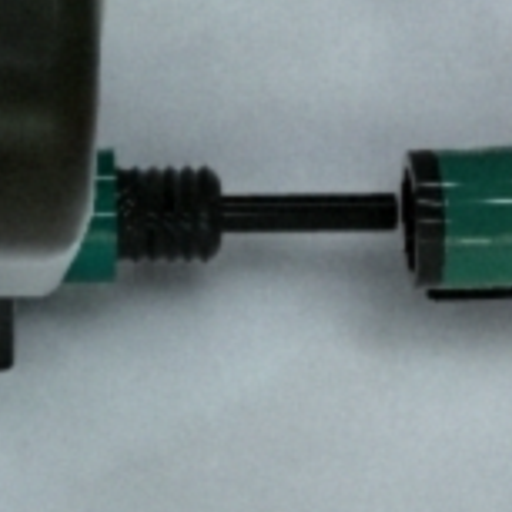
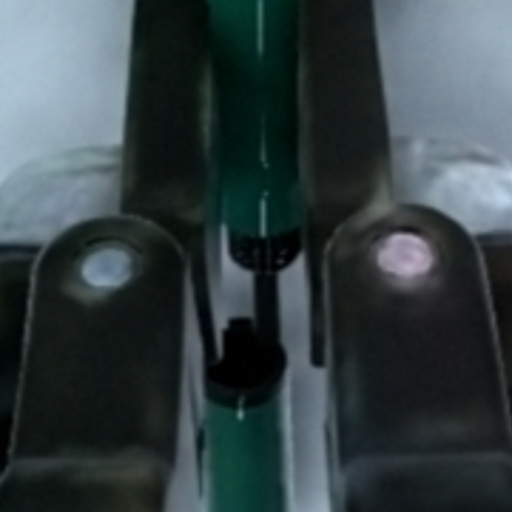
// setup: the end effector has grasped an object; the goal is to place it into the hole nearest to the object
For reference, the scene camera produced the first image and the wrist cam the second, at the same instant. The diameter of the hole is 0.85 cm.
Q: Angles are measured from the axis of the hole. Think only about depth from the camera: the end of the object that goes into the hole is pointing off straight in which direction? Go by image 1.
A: Away from the camera
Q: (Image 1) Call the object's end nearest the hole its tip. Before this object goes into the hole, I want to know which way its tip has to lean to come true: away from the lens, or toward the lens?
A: Toward the lens
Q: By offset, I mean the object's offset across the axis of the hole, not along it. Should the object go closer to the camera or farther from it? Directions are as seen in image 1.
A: Closer
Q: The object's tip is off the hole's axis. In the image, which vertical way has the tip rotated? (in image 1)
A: Down
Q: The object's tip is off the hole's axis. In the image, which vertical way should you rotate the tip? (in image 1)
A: Up
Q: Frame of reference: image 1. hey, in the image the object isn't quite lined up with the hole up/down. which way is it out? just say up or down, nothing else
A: up
